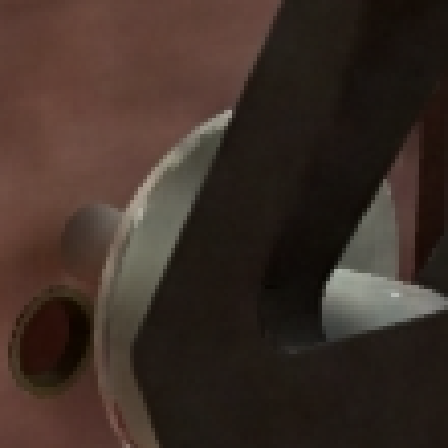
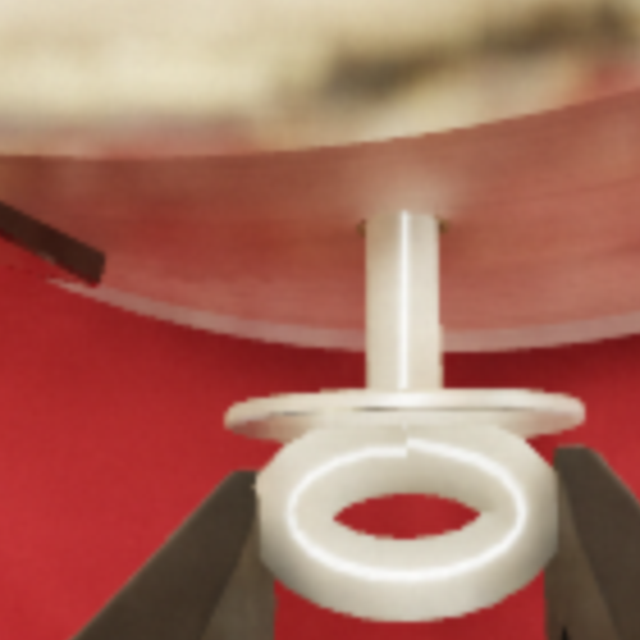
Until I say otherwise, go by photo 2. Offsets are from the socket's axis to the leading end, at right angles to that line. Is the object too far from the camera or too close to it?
Too close to the camera, by 8 mm.
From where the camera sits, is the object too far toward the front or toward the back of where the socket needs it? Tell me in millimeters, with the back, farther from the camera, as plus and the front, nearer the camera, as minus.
-8 mm
